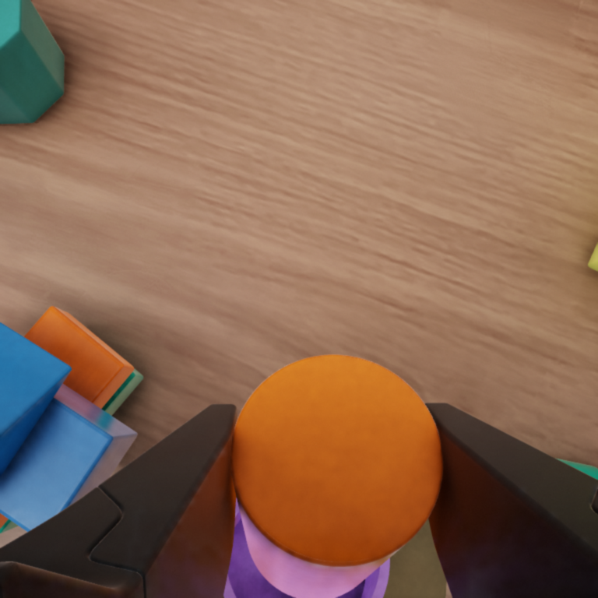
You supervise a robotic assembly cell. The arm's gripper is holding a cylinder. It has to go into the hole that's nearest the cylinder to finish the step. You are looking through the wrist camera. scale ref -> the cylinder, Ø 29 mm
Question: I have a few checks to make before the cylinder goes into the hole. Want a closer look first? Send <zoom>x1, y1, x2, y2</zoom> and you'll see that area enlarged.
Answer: <zoom>190, 308, 480, 598</zoom>
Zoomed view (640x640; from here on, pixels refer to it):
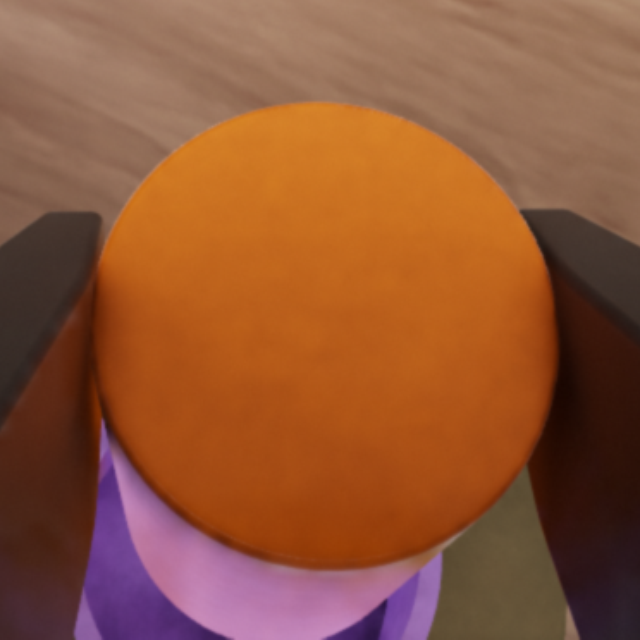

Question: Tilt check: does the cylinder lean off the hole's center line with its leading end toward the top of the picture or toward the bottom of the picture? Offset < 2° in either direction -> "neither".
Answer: Up

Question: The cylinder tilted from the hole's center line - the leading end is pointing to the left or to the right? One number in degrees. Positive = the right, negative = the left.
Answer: +5

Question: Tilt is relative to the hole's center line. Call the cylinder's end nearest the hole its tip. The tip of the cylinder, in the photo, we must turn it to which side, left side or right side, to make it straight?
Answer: left

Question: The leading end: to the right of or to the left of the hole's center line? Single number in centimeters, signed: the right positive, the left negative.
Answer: +0.15

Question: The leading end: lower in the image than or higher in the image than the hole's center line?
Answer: Higher

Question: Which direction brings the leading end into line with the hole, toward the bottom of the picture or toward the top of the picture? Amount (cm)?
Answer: Down, 0.45 cm

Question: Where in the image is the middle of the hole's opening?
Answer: (251, 541)

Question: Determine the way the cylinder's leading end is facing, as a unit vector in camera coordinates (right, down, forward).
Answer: [-0.03, 0.46, 0.89]

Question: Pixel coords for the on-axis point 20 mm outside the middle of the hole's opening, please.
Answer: (282, 498)

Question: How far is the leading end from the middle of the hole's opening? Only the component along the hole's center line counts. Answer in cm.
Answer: Unclear when looking along the axis: roughly 0.00 to 0.90 cm. A side view would help.

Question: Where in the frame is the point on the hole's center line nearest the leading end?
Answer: (259, 530)

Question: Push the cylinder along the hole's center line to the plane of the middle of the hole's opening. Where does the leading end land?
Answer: (266, 494)
